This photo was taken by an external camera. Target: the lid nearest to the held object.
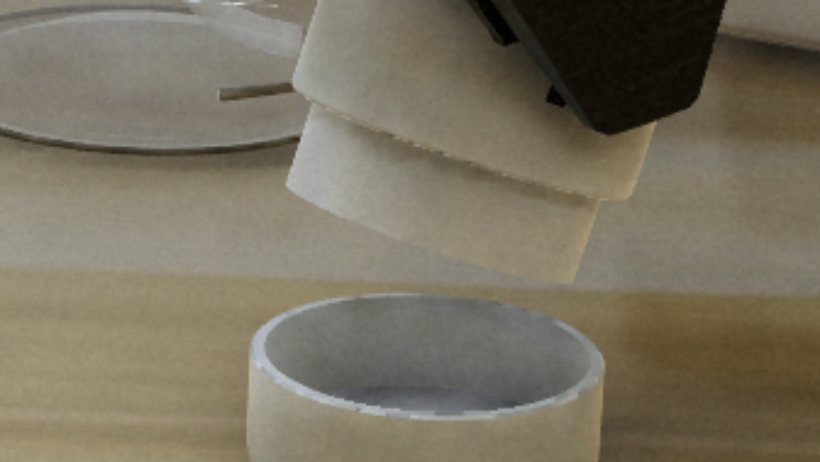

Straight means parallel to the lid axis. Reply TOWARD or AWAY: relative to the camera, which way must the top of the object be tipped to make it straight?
TOWARD

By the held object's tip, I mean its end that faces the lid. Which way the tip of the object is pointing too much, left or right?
It points too much to the left.

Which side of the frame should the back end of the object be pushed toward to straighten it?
Left

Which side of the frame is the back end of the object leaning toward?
Right

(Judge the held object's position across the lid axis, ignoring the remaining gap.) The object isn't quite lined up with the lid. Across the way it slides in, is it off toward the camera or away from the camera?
away
